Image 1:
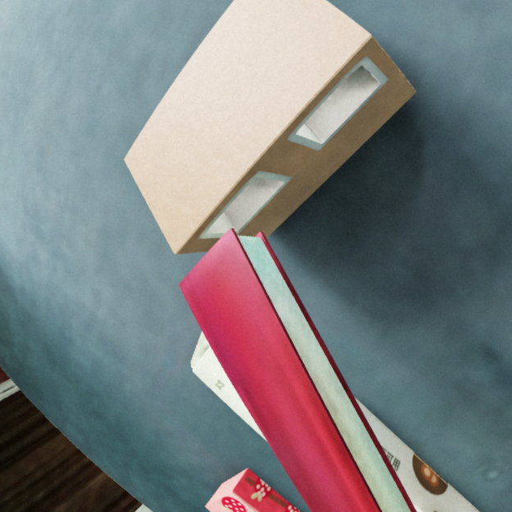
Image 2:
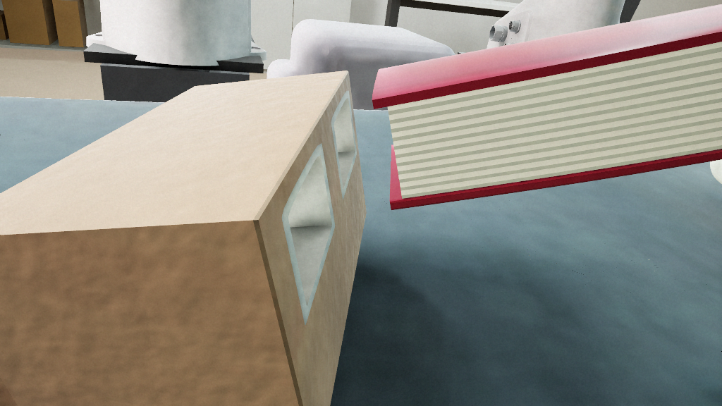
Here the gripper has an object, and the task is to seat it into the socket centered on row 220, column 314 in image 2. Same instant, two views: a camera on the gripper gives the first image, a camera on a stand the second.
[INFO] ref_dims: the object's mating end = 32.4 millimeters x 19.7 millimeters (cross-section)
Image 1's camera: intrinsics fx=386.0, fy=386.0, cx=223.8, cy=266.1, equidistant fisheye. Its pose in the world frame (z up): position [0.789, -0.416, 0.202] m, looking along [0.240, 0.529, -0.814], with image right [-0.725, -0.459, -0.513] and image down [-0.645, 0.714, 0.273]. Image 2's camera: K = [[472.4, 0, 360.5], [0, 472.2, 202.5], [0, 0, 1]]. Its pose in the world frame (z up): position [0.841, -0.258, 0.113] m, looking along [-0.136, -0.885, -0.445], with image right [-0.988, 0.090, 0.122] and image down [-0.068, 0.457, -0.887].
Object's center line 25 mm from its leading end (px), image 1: (253, 314)
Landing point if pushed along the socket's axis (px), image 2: (287, 138)
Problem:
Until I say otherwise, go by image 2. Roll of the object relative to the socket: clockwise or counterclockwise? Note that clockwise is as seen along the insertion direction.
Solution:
Clockwise
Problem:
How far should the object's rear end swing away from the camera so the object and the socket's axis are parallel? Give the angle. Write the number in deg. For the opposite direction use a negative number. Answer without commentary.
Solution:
-1.0
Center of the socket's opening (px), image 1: (244, 207)
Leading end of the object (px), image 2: (383, 130)
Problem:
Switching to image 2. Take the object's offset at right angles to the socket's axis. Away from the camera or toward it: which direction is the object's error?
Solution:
Toward the camera.
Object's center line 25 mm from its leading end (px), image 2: (519, 107)
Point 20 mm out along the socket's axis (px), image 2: (401, 215)
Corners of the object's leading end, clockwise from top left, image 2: (377, 67), (391, 152), (391, 211), (371, 95)
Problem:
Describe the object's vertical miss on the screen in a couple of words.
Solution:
Too far up
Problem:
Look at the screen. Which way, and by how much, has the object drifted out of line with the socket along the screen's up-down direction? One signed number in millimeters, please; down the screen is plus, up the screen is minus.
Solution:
-18 mm
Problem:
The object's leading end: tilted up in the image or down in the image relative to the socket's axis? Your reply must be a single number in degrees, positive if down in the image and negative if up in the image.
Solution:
+4.7
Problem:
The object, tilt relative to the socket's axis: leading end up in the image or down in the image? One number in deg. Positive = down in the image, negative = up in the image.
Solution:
+4.7
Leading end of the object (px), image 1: (219, 258)
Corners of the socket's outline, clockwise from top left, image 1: (254, 177), (285, 182), (236, 232), (204, 233)
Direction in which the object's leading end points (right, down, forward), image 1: [-0.47, -0.79, 0.40]
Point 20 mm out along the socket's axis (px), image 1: (269, 245)
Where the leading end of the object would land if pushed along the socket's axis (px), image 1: (196, 219)
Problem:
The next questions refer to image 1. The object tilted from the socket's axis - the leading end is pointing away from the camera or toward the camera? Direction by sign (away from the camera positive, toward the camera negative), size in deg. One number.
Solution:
+4.8
